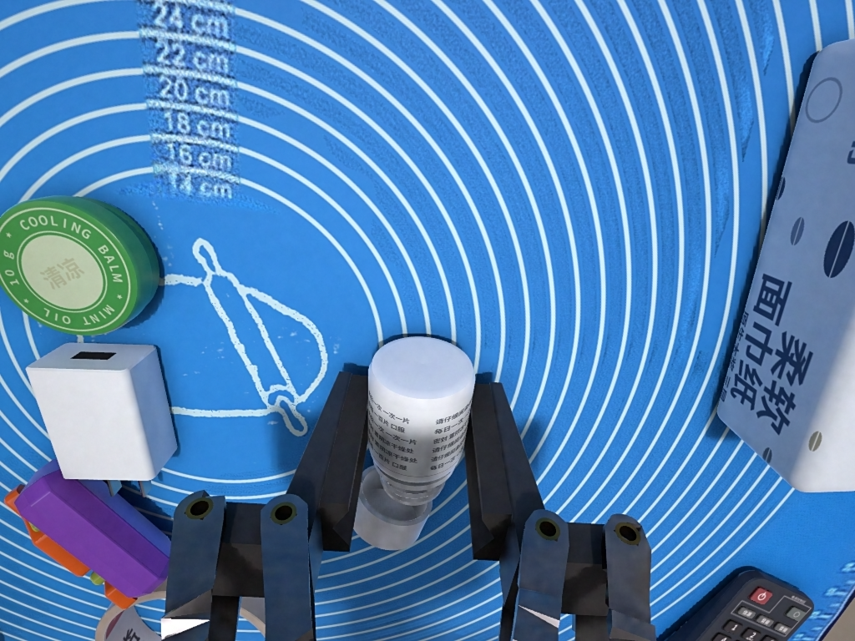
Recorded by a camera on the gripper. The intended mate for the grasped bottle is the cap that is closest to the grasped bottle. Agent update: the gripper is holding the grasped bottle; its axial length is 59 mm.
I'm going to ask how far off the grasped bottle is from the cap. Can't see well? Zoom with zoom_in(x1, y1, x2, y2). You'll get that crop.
zoom_in(250, 310, 520, 580)
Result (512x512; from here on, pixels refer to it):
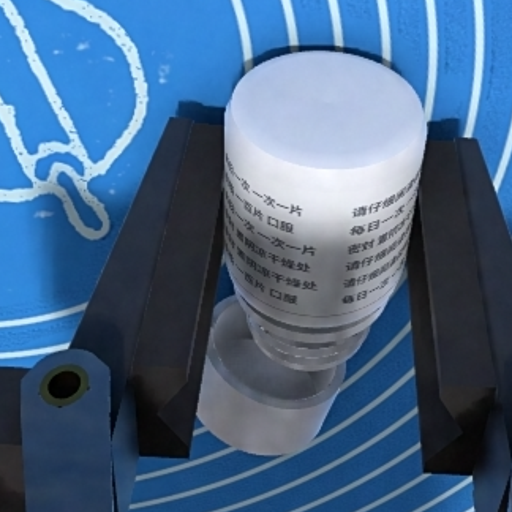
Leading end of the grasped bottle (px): [308, 320]
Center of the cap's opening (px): [276, 344]
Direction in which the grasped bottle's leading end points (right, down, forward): [-0.08, 0.85, 0.52]
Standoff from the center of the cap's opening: 7 mm
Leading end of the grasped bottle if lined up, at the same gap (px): [286, 321]
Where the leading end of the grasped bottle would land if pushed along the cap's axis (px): [298, 343]
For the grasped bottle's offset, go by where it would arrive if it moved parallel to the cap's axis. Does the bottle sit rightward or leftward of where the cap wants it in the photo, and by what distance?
Rightward, 4 mm
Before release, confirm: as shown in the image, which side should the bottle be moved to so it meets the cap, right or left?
Left
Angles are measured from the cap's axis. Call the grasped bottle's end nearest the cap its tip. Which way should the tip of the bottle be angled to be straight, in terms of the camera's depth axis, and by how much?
Toward the camera, 13°
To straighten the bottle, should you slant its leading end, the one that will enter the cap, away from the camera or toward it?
toward
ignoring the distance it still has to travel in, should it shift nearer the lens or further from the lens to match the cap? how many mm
nearer the lens, 3 mm
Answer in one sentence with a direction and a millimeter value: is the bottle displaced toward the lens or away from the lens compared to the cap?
It is displaced 3 mm away from the lens.
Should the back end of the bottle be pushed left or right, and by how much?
Right, 12°
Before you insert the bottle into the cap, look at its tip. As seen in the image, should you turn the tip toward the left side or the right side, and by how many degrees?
The left side, 12 degrees
